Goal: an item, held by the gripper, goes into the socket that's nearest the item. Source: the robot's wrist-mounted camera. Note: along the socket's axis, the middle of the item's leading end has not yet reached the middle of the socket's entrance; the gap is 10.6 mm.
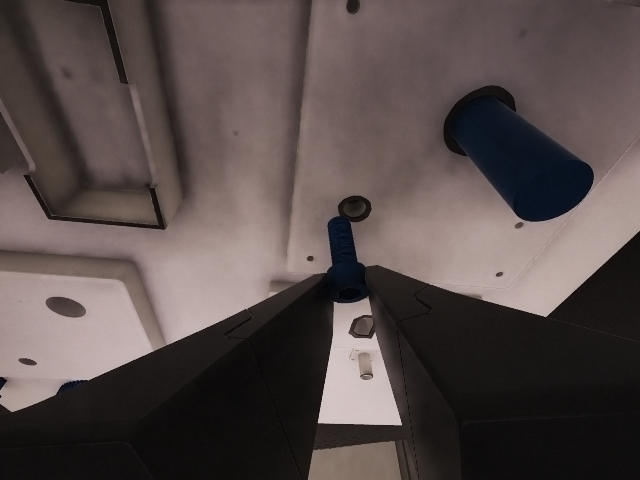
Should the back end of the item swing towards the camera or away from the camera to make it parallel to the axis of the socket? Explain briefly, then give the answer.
If it were straight, the item would be seen about 39° from end-on
It's seen about 50° from end-on
Its back end leans 50 - 39 = 11° away from the camera, so its leading end points towards the camera
Answer: towards
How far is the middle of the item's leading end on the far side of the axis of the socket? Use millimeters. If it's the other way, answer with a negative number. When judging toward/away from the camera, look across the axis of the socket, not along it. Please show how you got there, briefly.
Leading end at (338, 224), socket at (354, 209)
Gap along the axis ≈ 10.6 mm
Pushed straight in, it lands at (337, 206)
Its miss has a component of 5.3 px towards the camera
Scale that way ≈ 2.11 px/mm
Offset = 5.3 / 2.11 = 2.5 mm
Answer: -2.5
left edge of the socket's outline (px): (343, 211)
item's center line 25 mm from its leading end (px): (348, 285)
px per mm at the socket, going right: 2.6
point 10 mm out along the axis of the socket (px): (357, 225)
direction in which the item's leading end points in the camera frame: [-0.08, -0.79, 0.61]
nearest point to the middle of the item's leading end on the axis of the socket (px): (357, 226)
